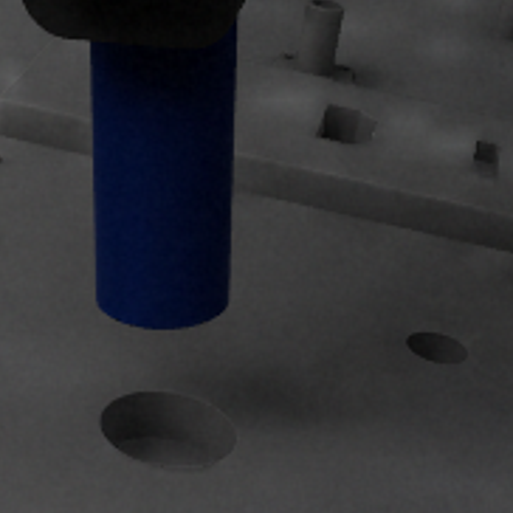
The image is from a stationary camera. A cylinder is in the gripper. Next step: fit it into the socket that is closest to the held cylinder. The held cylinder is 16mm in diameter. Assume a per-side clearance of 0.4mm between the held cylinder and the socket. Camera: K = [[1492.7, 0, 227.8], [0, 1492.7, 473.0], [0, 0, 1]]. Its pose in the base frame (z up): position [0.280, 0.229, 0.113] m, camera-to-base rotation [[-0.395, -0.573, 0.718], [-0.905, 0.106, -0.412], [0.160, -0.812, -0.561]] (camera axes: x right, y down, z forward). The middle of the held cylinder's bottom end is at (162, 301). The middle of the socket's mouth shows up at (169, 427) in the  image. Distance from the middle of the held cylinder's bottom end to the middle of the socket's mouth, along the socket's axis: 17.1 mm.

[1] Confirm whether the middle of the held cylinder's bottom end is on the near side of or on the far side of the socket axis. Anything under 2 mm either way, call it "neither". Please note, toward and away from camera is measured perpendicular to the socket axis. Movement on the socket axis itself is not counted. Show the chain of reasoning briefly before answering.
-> Leading end at (162, 301), socket at (169, 427)
Gap along the axis ≈ 17.1 mm
Pushed straight in, it lands at (144, 420)
Its miss has a component of 3.3 px to the far side
Scale that way ≈ 4.27 px/mm
Offset = 3.3 / 4.27 = 0.8 mm
Final answer: neither
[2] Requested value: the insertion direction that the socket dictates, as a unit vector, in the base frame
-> [0.00, 0.00, -1.00]
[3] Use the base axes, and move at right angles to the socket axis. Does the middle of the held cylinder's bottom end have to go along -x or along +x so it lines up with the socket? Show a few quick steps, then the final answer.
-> Move right ≈ 3.2 mm, along [-0.44, -0.90, 0.00]
Move to the far side ≈ -0.8 mm, along [0.90, -0.44, 0.00]
x: 3.2 × -0.44 + -0.8 × 0.9 = -2.1 mm
Final answer: -x
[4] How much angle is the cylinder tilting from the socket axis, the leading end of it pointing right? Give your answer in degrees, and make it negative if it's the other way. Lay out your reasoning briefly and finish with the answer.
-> Leading end at (162, 301)
30 mm back along its center line: (163, 53)
If it were straight, that would be at (199, 60)
The difference has a component of 37.3 px left
At about 9.17 px/mm, that's 37.3 / 9.17 = 4.1 mm
Its tail end leans asin(4.1 / 30) = 8° that way, so its leading end points right
Final answer: +8
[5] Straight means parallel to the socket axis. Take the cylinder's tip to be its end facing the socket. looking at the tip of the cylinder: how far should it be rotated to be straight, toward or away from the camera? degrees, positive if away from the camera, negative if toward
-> +2°
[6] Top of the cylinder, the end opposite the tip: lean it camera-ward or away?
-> Camera-ward
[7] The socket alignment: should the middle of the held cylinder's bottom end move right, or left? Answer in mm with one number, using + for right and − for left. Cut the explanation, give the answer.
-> +3.2
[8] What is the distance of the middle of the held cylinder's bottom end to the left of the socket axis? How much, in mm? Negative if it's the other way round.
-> +3.2
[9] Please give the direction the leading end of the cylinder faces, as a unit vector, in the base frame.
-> [-0.10, -0.10, -0.99]
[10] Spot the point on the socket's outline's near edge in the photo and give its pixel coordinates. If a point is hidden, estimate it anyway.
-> (163, 465)
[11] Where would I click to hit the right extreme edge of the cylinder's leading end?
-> (229, 304)
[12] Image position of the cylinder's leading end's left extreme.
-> (96, 299)
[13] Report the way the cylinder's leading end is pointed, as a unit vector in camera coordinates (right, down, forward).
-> [-0.03, 0.85, 0.53]
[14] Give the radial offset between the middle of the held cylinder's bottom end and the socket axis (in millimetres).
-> 3.3 mm
